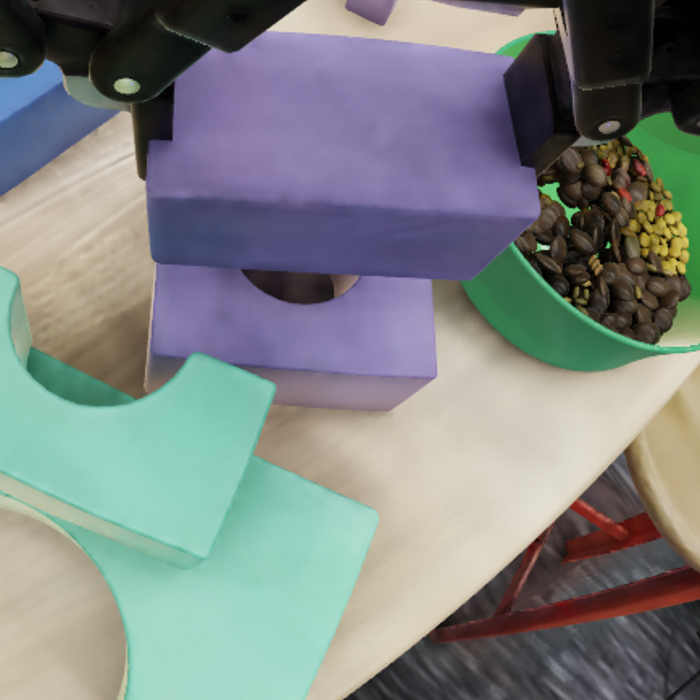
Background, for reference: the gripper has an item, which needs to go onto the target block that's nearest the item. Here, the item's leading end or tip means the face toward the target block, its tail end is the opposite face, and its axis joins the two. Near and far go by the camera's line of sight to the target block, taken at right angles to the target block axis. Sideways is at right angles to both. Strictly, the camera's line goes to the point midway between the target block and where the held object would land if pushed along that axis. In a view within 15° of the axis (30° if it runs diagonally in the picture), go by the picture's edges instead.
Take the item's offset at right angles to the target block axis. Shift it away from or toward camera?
Away
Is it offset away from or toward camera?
Toward
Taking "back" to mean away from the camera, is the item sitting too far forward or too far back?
too far forward
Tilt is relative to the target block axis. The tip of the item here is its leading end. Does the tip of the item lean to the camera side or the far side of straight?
It leans to the far side, by 6°.
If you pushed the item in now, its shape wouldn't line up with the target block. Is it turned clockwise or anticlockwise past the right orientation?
It's turned anticlockwise past it.
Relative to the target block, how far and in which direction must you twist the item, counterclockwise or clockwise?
Twist it 2° clockwise.
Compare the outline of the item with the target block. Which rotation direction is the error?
Counterclockwise
